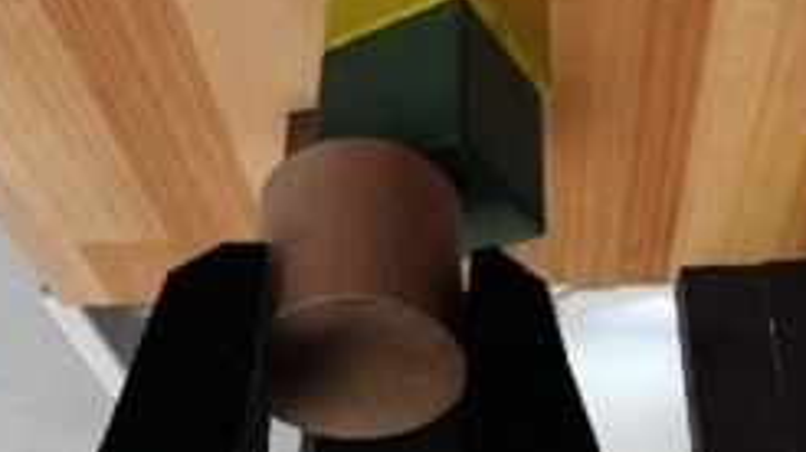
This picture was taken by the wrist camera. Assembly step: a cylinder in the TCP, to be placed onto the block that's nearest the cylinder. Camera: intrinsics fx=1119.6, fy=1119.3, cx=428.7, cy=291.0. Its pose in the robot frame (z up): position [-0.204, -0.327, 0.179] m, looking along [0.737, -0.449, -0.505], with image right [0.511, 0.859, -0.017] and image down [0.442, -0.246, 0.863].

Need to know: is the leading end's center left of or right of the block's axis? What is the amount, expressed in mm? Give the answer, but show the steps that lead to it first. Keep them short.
Leading end at x=359, y=214, block at x=430, y=219
Gap along the axis ≈ 4.7 mm
Pushed straight on, it lands at x=360, y=187
Its miss has a component of 70.3 px left
Scale that way ≈ 6.84 px/mm
Offset = 70.3 / 6.84 = 10.3 mm
Answer: left, 10.3 mm
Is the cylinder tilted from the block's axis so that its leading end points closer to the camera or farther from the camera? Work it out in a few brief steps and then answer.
Leading end at x=359, y=214
20 mm back along its center line: x=356, y=321
If it were straight, that would be at x=351, y=339
The difference has a component of 15.2 px closer to the camera
At about 3.62 px/mm, that's 15.2 / 3.62 = 4.2 mm
Its rear end leans asin(4.2 / 20) = 12° that way, so its leading end points farther from the camera
Answer: farther
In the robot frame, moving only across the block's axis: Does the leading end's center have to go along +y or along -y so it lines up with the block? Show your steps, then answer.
Move right ≈ 10.3 mm, along [0.55, 0.83, 0.00]
Move farther from the camera ≈ 7.4 mm, along [0.83, -0.55, 0.00]
y: 10.3 × 0.83 + 7.4 × -0.55 = 4.5 mm
Answer: +y
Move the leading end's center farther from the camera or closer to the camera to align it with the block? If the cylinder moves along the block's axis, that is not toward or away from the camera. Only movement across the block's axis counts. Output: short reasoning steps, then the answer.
Leading end at x=359, y=214, block at x=430, y=219
Gap along the axis ≈ 4.7 mm
Pushed straight on, it lands at x=360, y=187
Its miss has a component of 28.9 px closer to the camera
Scale that way ≈ 3.91 px/mm
Offset = 28.9 / 3.91 = 7.4 mm
Answer: farther
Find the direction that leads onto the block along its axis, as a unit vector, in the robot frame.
[0.00, 0.00, -1.00]
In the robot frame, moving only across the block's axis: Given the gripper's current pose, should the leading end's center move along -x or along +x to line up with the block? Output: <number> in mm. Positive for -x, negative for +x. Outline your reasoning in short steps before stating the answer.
Move right ≈ 10.3 mm, along [0.55, 0.83, 0.00]
Move farther from the camera ≈ 7.4 mm, along [0.83, -0.55, 0.00]
x: 10.3 × 0.55 + 7.4 × 0.83 = 11.8 mm
Answer: -11.8
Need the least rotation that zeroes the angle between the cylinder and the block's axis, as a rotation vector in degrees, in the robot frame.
[8, 9, 0]
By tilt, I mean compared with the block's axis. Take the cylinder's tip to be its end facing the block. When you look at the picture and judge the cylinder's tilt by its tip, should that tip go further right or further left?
The tip should go further right.
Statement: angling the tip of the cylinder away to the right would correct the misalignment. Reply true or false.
true
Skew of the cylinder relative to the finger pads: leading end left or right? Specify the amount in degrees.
0 deg
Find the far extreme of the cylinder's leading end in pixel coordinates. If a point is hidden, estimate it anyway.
x=359, y=283
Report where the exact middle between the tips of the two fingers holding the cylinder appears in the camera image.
x=356, y=306
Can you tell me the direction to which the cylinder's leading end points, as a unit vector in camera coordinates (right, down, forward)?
[-0.02, -0.74, 0.67]
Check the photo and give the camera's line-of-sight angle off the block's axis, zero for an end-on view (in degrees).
56 deg
